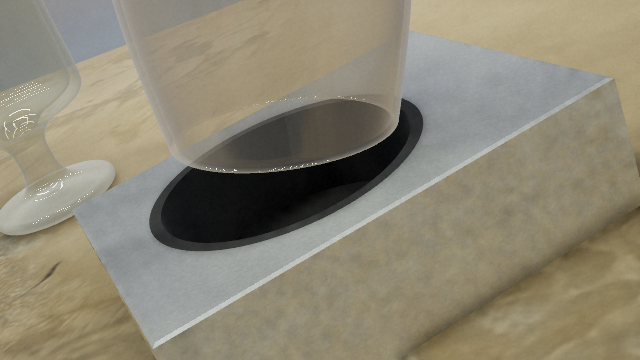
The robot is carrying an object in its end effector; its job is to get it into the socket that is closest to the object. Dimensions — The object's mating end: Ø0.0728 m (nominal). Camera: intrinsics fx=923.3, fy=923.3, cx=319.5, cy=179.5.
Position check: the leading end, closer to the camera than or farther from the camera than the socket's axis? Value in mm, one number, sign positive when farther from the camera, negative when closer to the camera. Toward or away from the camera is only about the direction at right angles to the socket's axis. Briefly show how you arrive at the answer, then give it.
Leading end at (284, 132), socket at (283, 164)
Gap along the axis ≈ 9.8 mm
Pushed straight in, it lands at (297, 163)
Its miss has a component of 3.9 px closer to the camera
Scale that way ≈ 1.39 px/mm
Offset = 3.9 / 1.39 = 2.8 mm
So: -2.8

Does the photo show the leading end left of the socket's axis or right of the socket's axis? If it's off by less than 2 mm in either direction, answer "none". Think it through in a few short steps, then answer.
Leading end at (284, 132), socket at (283, 164)
Gap along the axis ≈ 9.8 mm
Pushed straight in, it lands at (297, 163)
Its miss has a component of 13.7 px right
Scale that way ≈ 3.63 px/mm
Offset = 13.7 / 3.63 = 3.8 mm
So: right

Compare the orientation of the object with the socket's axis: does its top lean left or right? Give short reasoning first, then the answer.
Leading end at (284, 132)
30 mm back along its center line: (268, 22)
If it were straight, that would be at (241, 31)
The difference has a component of 29.1 px right
At about 3.88 px/mm, that's 29.1 / 3.88 = 7.5 mm
Its top leans asin(7.5 / 30) = 14° that way, so its leading end points left
So: right

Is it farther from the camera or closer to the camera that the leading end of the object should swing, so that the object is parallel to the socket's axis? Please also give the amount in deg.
2° farther

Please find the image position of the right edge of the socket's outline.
(405, 112)

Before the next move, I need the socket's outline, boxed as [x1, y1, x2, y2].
[160, 100, 410, 242]

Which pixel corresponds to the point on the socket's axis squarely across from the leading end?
(270, 134)
